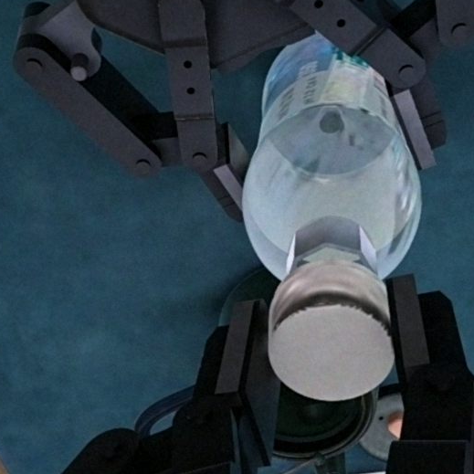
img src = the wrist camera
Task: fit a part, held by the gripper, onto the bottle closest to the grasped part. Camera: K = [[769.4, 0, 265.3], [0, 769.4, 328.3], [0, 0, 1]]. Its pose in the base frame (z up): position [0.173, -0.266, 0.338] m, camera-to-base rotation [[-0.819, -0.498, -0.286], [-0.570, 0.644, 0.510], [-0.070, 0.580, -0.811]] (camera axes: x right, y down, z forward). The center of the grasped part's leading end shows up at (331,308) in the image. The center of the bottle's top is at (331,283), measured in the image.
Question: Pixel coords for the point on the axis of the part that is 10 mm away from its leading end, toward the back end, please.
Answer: (331,332)

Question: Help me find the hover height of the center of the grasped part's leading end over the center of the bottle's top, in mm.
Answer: 18.1 mm

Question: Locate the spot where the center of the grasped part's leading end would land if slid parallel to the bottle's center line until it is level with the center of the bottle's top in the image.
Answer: (331,271)

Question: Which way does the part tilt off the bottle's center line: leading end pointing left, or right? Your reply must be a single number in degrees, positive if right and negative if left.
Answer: -0.3

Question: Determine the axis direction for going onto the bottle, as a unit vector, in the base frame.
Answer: [0.00, 0.00, -1.00]

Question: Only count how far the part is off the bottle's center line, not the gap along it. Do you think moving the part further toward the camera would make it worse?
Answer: Yes

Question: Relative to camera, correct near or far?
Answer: Far

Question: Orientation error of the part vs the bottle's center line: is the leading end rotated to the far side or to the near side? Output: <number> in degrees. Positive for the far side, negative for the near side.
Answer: -1.0

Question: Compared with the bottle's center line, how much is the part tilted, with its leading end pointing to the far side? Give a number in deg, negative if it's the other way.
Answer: -1.0

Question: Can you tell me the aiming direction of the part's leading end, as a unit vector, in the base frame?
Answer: [0.01, -0.01, -1.00]

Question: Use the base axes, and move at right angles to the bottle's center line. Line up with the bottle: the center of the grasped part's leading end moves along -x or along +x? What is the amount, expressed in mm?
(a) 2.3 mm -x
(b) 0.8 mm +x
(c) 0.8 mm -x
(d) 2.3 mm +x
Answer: a
